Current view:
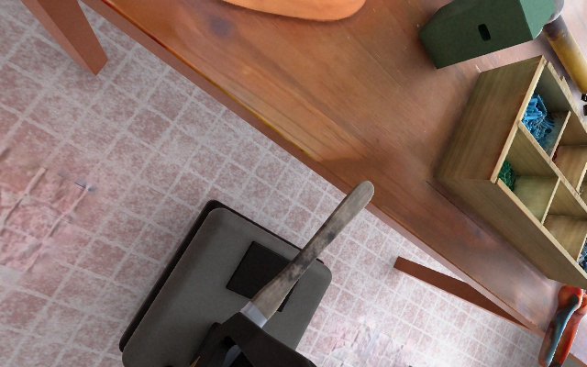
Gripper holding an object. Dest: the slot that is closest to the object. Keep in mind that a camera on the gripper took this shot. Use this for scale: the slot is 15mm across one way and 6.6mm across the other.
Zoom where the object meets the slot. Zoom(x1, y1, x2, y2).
zoom(290, 10, 580, 300)
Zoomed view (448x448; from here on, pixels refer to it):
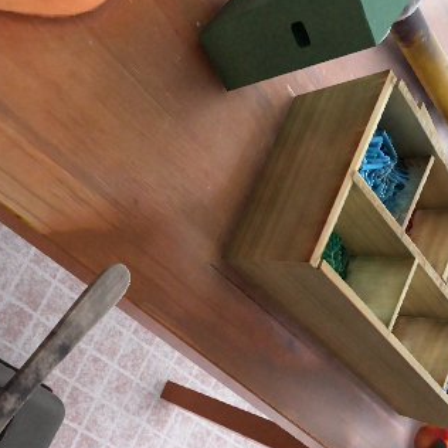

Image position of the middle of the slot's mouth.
(300, 34)

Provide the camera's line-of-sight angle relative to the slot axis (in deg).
35.8

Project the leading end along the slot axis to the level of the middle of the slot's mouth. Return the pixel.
(315, 28)

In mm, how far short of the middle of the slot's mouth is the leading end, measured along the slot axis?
174.5 mm

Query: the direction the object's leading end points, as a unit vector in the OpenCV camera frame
[0.66, -0.60, 0.46]

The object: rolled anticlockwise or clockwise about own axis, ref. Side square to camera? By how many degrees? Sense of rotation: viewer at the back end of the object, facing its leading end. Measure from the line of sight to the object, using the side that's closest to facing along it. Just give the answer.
28.1 degrees clockwise

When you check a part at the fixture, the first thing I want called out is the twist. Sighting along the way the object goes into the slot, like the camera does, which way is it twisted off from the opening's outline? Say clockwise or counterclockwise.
counterclockwise

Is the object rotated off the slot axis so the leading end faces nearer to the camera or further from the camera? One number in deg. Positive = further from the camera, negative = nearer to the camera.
14.3

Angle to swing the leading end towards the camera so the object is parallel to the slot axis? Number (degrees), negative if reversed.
14.3

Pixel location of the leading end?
(124, 269)

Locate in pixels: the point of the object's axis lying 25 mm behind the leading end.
(91, 306)

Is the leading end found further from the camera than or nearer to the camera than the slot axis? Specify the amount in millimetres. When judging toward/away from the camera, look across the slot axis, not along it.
6.4 mm nearer

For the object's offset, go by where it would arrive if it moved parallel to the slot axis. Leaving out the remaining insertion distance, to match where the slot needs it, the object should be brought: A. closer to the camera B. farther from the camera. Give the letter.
B
